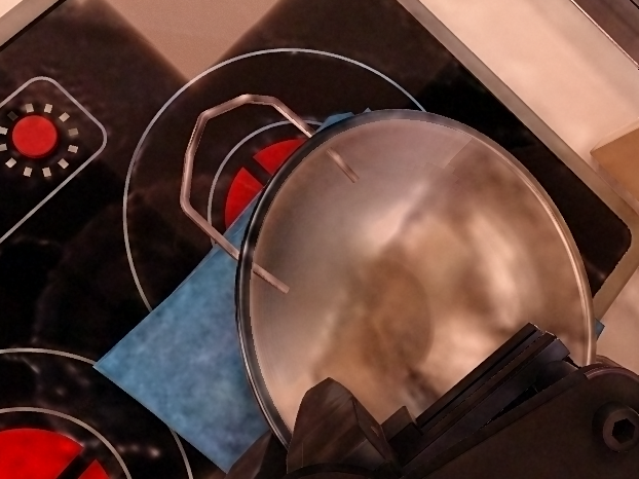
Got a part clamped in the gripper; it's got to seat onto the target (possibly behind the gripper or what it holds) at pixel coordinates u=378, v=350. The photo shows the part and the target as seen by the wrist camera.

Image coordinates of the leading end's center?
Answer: [378, 320]
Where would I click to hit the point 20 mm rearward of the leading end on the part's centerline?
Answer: [418, 310]
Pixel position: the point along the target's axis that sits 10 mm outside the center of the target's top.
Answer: [390, 349]
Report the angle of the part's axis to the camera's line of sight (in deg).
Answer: 30.6 degrees
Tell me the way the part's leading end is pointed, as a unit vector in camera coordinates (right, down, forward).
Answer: [-0.41, 0.23, 0.88]
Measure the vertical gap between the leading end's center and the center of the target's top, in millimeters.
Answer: 9.7 mm
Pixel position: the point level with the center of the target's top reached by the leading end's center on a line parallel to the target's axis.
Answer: [367, 323]
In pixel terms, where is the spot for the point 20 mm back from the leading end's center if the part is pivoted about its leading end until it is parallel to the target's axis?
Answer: [403, 314]
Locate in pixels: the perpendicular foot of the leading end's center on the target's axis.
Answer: [389, 349]
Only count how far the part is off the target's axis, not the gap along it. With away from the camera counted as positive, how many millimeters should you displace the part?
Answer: 1.8 mm
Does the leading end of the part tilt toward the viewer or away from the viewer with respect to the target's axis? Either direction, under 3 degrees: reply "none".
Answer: Toward
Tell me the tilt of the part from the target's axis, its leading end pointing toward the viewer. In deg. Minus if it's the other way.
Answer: 12.2
